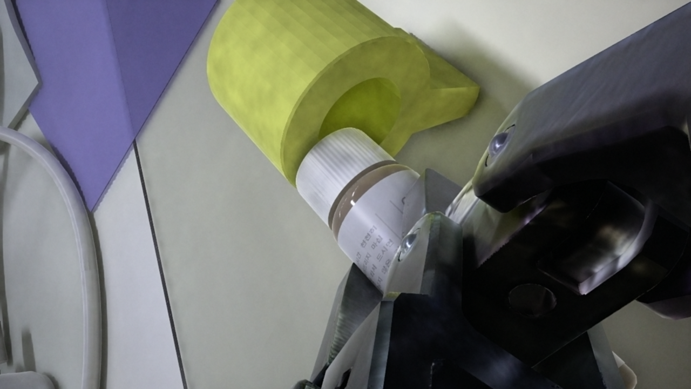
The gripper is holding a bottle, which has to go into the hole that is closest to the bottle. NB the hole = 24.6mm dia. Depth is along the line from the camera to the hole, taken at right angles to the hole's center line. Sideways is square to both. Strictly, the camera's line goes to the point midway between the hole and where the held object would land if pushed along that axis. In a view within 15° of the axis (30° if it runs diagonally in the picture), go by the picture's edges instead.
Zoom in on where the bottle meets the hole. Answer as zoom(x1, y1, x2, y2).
zoom(180, 10, 420, 250)
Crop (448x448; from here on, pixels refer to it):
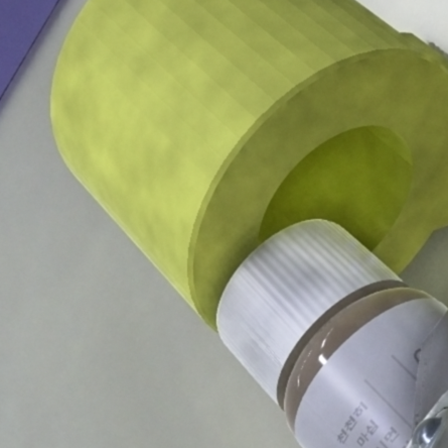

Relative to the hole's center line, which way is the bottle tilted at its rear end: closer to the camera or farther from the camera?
Farther

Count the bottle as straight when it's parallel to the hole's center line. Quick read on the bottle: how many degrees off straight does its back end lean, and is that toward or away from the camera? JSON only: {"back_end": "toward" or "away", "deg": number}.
{"back_end": "away", "deg": 4}
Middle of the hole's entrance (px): (337, 210)
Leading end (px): (281, 283)
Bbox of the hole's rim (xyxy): [257, 126, 412, 288]
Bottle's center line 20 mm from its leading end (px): (383, 385)
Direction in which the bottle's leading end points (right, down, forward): [-0.61, -0.63, 0.48]
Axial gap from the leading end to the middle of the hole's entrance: 2 mm
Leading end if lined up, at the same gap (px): (345, 217)
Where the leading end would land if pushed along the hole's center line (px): (273, 276)
